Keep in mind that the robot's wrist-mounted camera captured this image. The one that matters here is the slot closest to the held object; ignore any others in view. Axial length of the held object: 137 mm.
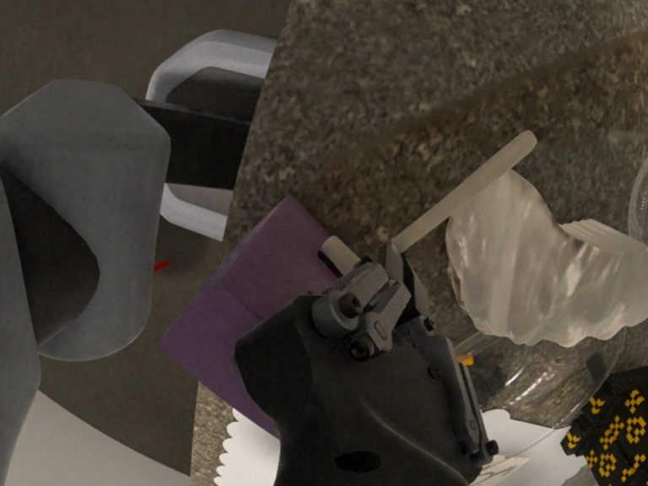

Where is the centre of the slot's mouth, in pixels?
[348, 283]
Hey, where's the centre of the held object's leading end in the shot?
[350, 281]
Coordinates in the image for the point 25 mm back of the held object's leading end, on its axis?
[383, 256]
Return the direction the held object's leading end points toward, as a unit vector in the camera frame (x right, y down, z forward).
[-0.74, 0.60, 0.29]
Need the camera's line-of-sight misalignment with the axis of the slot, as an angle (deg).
72°
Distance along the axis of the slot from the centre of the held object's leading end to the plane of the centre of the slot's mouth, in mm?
4.9 mm
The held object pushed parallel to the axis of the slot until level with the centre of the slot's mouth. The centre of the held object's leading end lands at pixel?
[343, 286]
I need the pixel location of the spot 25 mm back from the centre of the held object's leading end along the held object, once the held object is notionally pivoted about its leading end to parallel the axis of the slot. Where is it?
[383, 255]
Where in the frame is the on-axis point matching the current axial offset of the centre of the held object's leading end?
[354, 278]
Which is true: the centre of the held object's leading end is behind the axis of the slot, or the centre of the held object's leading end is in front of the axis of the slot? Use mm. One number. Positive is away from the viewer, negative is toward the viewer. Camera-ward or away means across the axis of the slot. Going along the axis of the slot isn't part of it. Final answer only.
-10.7
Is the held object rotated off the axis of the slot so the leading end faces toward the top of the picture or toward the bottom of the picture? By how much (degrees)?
up, 1°
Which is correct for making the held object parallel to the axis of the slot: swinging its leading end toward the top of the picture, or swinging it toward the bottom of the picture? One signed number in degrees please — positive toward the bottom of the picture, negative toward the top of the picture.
1
